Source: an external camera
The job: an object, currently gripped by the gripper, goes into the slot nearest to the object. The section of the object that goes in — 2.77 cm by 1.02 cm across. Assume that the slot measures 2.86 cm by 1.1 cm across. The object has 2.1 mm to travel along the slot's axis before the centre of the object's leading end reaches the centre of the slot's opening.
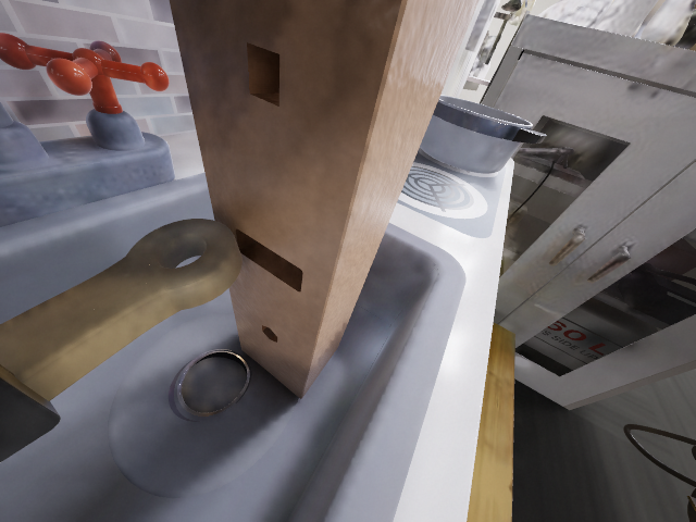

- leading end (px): [229, 235]
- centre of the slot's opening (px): [267, 260]
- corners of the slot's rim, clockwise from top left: [235, 227], [303, 270], [300, 293], [238, 251]
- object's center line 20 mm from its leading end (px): [168, 272]
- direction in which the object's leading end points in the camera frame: [0.56, -0.59, 0.58]
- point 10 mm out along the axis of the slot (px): [243, 277]
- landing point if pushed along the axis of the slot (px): [234, 232]

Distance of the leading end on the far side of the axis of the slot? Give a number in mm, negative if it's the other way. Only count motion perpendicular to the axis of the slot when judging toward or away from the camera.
7

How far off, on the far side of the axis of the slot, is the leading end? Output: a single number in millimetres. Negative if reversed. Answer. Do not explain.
7

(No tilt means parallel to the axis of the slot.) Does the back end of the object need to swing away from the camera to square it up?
No

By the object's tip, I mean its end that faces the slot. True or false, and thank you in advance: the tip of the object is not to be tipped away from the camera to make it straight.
False

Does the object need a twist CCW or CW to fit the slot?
It needs a 4° twist CW.
